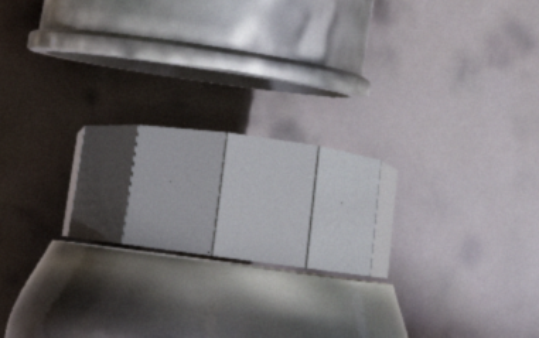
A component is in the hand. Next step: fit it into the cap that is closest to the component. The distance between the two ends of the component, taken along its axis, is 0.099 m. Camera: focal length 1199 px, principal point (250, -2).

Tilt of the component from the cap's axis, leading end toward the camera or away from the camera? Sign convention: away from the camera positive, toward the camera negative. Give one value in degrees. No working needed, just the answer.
6

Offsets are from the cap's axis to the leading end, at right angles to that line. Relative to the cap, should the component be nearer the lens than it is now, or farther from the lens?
Farther

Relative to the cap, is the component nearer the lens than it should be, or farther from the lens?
Nearer

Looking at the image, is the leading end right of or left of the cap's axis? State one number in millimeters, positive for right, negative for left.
5.8

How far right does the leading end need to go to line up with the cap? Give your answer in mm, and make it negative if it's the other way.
-5.8

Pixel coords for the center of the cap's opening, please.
(198, 72)

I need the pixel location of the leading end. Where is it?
(236, 152)

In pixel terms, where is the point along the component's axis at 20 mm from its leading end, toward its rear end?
(214, 331)

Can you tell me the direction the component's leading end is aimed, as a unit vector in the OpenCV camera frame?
[0.12, -0.97, 0.22]

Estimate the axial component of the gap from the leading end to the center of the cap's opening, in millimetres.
9.1 mm

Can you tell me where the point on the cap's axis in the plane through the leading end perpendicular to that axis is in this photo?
(188, 145)

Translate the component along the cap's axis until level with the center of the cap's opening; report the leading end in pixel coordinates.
(246, 73)
